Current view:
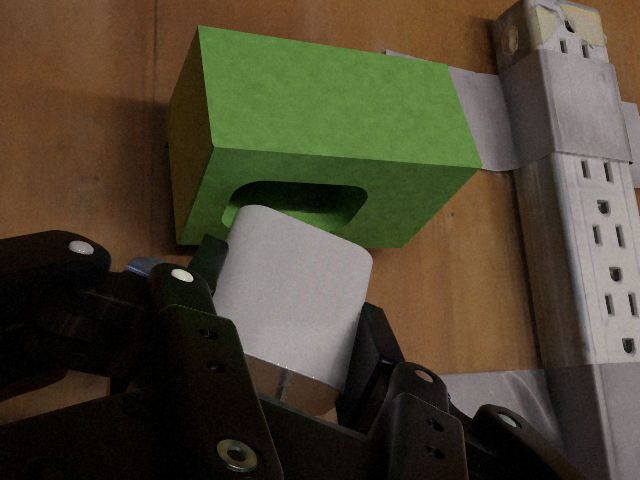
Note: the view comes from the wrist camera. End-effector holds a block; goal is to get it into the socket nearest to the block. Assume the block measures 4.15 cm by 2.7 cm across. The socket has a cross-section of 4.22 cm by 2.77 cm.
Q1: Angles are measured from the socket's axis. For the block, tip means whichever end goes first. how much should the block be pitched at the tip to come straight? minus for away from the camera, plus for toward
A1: +10°
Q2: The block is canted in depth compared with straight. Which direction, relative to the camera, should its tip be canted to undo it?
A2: Toward the camera
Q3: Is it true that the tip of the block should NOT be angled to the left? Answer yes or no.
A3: no
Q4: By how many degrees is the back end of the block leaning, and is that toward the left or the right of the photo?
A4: 22°, toward the left.
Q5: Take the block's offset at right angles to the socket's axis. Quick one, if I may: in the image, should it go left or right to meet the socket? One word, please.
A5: right
